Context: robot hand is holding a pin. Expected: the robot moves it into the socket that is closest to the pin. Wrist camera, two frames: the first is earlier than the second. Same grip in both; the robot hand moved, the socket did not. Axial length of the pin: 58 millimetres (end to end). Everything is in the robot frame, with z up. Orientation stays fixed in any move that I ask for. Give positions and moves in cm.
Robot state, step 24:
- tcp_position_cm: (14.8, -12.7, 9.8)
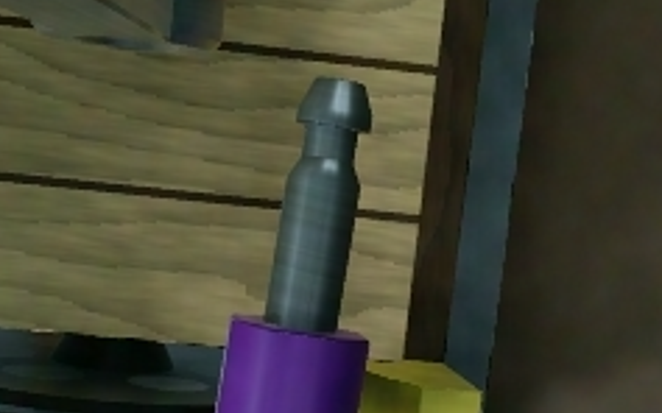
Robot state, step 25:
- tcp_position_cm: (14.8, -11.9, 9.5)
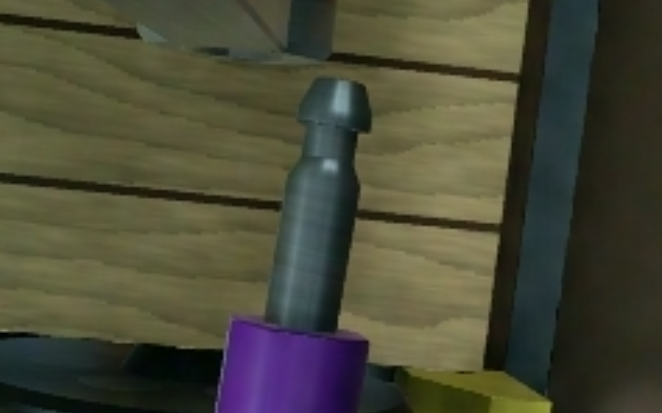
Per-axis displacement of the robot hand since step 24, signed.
(0.0, 0.8, -0.3)
